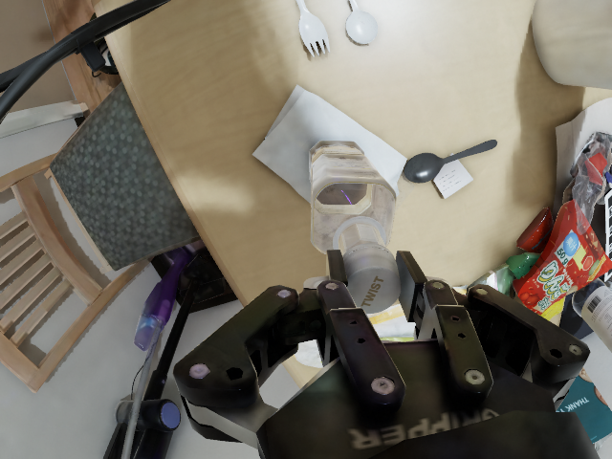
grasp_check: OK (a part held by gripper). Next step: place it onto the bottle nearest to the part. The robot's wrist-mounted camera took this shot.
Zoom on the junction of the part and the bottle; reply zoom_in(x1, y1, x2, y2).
zoom_in(310, 210, 420, 320)
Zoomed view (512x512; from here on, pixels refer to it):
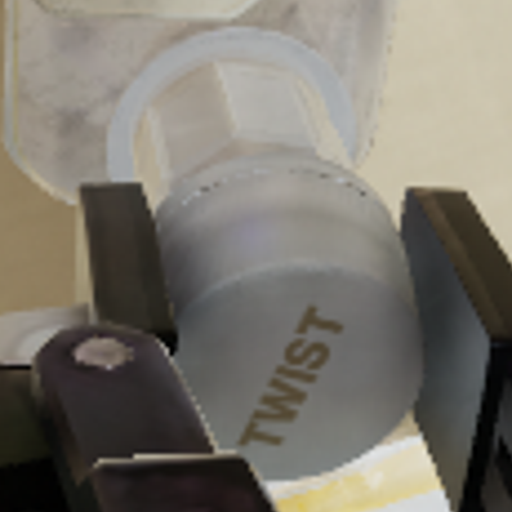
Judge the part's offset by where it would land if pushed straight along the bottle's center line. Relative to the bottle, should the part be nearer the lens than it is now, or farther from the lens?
Nearer
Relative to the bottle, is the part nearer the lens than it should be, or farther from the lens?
Farther
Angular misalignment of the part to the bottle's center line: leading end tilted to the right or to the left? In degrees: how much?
1 degree right
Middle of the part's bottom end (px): (266, 271)
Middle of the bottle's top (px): (254, 227)
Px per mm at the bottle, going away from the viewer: 7.2
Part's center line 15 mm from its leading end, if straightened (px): (287, 345)
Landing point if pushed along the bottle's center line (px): (263, 261)
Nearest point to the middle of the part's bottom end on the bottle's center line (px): (257, 237)
